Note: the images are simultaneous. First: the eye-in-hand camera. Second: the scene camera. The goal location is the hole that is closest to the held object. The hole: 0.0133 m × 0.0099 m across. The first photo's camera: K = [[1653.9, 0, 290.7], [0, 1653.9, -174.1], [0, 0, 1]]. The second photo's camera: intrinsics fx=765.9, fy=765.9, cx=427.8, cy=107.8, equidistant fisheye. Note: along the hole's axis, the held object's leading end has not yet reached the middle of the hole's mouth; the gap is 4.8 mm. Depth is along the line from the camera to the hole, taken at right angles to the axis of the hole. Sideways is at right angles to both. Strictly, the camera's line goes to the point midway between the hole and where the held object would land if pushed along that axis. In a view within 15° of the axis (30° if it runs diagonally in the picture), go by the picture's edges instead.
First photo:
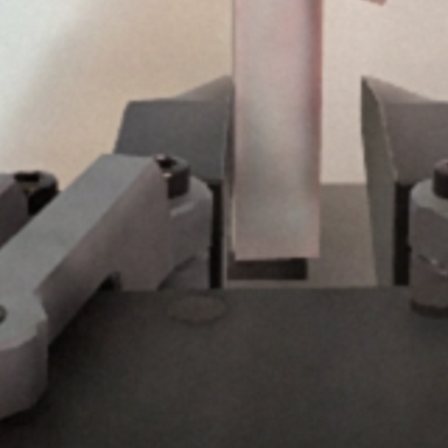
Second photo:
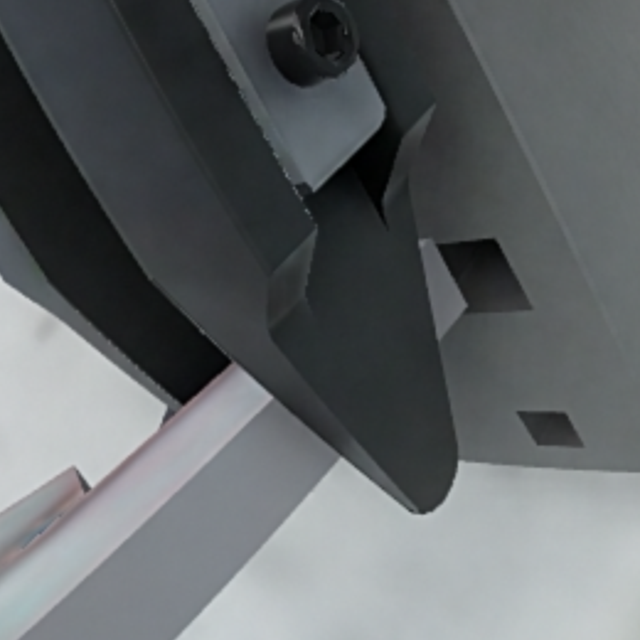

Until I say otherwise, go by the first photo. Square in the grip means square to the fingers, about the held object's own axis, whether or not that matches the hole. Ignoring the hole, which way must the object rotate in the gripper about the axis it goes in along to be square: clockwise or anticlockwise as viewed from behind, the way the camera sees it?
clockwise

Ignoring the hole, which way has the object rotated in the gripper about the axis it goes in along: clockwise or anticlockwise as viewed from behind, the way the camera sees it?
anticlockwise

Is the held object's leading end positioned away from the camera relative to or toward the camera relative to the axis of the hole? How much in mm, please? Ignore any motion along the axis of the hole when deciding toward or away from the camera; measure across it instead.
4 mm toward

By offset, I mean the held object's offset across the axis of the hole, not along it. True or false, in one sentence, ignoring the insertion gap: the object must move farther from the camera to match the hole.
True, it must move farther from the camera.

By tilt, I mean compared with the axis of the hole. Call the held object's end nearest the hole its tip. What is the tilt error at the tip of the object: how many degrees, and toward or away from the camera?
7° away from the camera

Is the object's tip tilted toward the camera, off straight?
No.

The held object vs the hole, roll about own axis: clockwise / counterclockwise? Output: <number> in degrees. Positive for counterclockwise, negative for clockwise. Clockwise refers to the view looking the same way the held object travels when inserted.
+4

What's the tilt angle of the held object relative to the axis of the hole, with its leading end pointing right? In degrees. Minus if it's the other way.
+1
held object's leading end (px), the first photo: (274, 244)
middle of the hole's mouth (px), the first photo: (259, 266)
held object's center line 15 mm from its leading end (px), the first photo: (273, 140)
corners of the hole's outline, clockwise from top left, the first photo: (211, 252), (306, 252), (309, 280), (209, 280)
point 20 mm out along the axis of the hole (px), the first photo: (260, 123)
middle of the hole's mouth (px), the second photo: (462, 279)
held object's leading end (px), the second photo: (408, 278)
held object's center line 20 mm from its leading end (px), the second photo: (289, 405)
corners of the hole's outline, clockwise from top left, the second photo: (394, 249), (495, 237), (534, 310), (435, 315)
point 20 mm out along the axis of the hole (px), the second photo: (369, 421)
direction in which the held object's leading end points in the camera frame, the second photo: [0.48, -0.39, 0.79]
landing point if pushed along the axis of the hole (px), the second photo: (429, 249)
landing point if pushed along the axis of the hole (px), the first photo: (274, 278)
